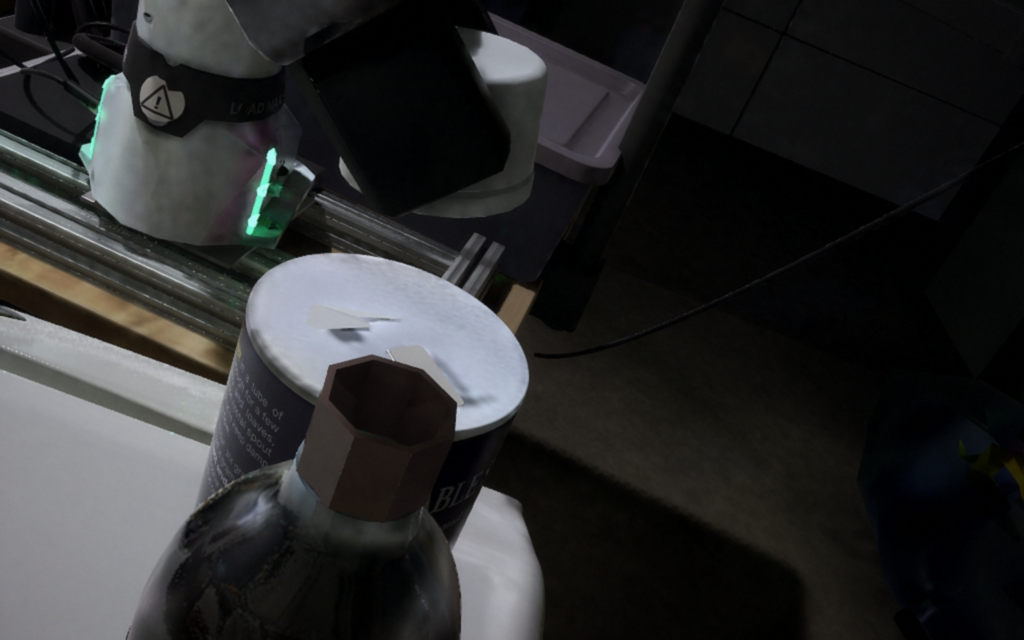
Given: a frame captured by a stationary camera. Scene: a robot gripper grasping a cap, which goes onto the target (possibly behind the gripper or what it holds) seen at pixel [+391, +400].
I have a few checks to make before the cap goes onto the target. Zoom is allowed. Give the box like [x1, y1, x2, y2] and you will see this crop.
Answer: [60, 0, 650, 590]
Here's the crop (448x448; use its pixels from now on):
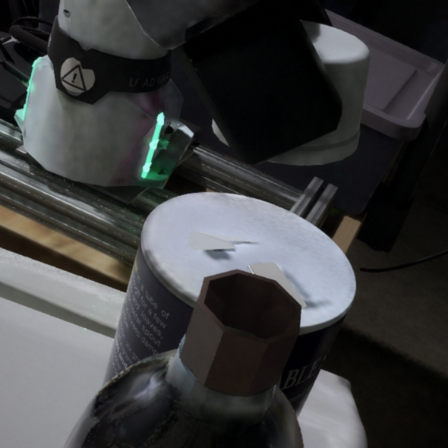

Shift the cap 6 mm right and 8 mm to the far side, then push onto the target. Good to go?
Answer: Not yet. That move goes the wrong way. Tilt the cap's top 12 degrees right, pivoting on its bottom. Move the cap 6 mm right and 8 mm to the near side. Then push it straight on.
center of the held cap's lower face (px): (285, 133)
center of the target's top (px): (251, 304)
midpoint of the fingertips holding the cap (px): (303, 110)
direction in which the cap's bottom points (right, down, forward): [-0.15, 0.84, 0.51]
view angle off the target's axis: 53 degrees

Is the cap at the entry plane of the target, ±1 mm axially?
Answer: no
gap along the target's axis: 39 mm
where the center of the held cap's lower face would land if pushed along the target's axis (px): (235, 275)
